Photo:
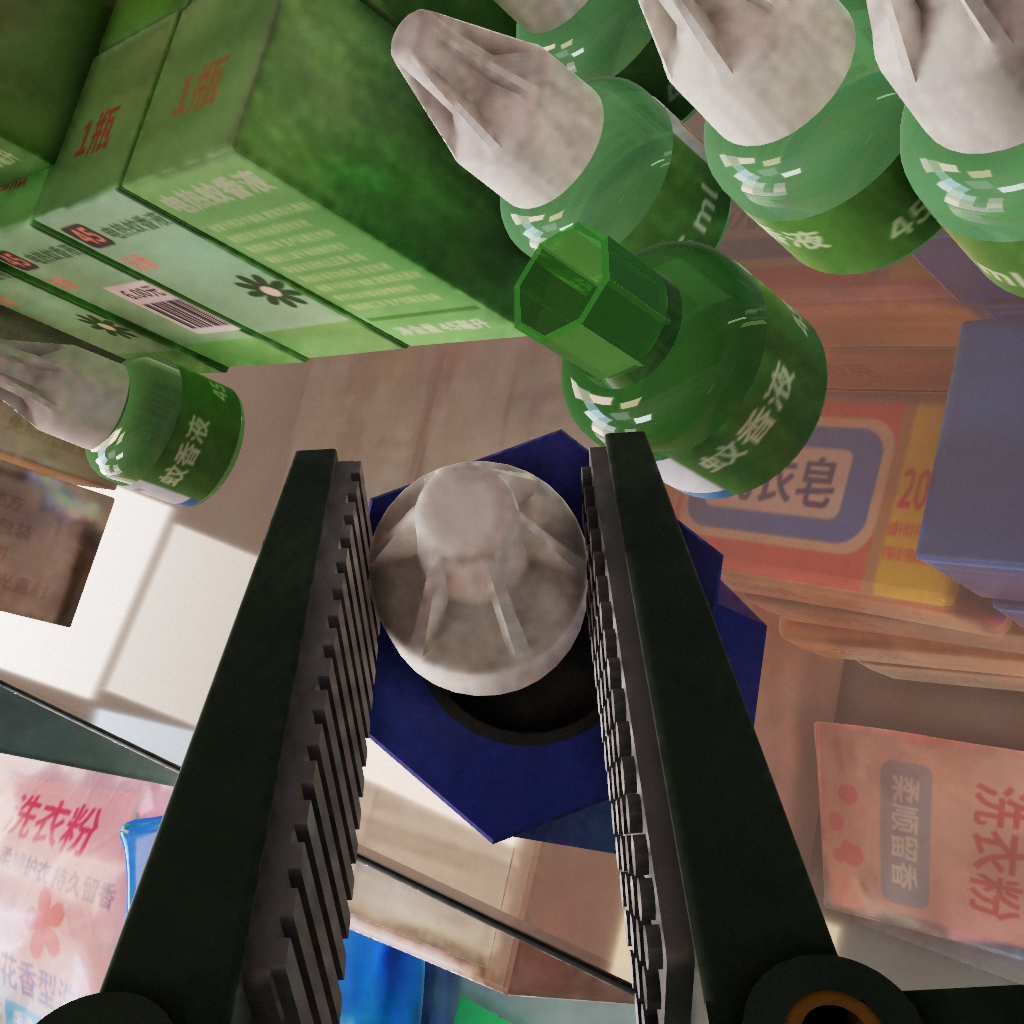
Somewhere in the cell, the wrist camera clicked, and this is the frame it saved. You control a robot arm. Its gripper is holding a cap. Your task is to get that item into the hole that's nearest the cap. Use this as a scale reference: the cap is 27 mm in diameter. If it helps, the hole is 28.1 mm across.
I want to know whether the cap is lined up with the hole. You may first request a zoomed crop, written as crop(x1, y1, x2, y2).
crop(230, 300, 720, 790)
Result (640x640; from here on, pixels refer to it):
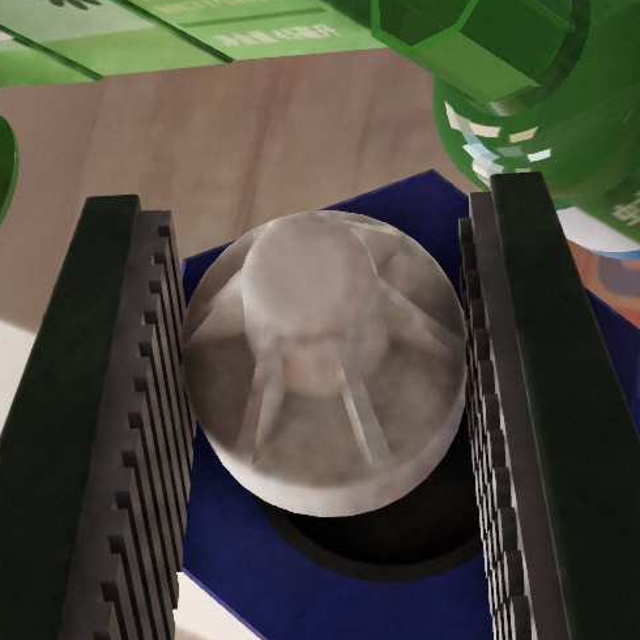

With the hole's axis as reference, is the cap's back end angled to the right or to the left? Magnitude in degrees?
0°

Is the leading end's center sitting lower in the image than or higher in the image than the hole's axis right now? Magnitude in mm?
3.8 mm higher

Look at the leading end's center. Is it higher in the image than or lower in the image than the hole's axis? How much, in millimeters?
3.8 mm higher

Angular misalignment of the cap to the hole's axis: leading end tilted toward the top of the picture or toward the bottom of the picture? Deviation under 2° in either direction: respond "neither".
down

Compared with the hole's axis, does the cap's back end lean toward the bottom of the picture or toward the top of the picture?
up

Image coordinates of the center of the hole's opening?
(389, 427)

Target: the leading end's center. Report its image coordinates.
(331, 382)

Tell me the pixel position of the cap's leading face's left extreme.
(197, 383)

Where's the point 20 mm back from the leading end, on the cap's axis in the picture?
(320, 334)

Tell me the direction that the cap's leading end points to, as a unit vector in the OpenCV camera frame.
[0.02, 0.28, 0.96]

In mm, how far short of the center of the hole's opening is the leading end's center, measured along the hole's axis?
Can't tell exactly from nearly end-on: about 0 to 12 mm. A look from the side would help.

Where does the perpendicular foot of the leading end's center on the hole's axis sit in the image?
(389, 419)

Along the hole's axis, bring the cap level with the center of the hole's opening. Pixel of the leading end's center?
(334, 392)

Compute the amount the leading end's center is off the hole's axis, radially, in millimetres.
6.9
